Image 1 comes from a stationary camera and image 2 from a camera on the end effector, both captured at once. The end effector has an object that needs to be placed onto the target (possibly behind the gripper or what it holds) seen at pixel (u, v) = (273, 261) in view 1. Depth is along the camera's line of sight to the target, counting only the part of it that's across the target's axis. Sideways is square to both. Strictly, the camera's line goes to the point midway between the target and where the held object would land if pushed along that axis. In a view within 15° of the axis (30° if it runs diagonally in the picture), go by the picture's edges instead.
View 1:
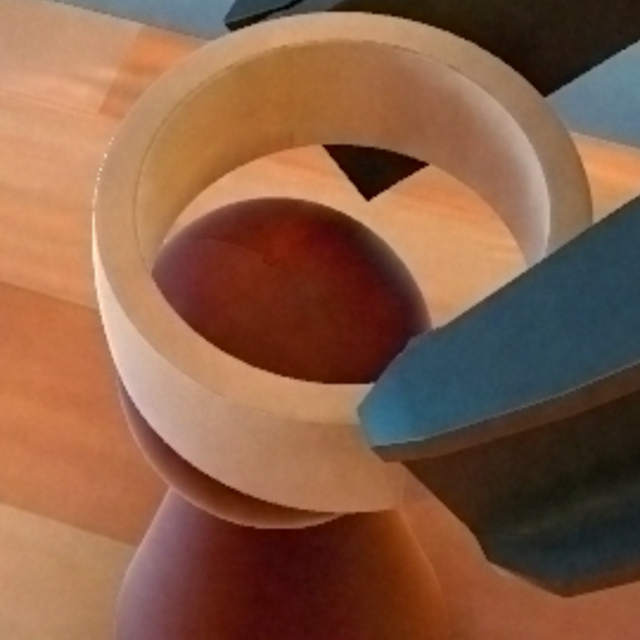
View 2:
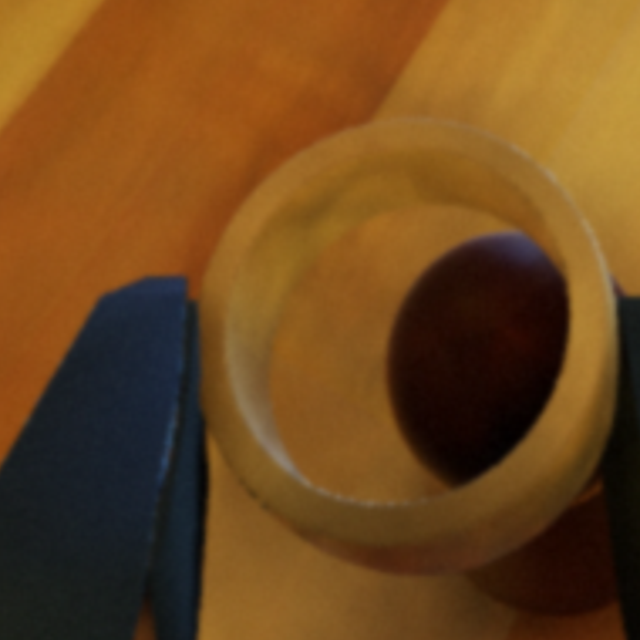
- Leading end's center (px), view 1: x=339, y=301
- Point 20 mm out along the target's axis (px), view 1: x=271, y=122
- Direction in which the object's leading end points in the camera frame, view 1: [0.07, 0.61, 0.79]
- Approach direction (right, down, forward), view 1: [0.06, 0.65, 0.76]
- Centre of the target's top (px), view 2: x=502, y=327
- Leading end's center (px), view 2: x=425, y=360
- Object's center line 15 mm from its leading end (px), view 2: x=395, y=314
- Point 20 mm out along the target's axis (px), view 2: x=481, y=265
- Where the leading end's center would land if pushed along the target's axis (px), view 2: x=430, y=369
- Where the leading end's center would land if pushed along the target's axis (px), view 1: x=338, y=324
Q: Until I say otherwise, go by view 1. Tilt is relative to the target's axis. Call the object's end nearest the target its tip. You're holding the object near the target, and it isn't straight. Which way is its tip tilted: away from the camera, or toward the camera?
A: away
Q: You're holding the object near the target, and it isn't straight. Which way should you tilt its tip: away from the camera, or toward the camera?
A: toward
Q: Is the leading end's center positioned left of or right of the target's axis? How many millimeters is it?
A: Right, 5.8 mm
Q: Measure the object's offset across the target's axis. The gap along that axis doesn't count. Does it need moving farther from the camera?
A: Yes.
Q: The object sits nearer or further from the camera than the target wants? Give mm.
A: Nearer, 6.7 mm.
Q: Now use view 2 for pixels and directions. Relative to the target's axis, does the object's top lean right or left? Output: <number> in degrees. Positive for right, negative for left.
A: -2
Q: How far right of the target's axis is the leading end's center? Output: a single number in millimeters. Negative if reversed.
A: -8.9
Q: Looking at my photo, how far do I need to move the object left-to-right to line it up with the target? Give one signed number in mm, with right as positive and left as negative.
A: +8.9 mm
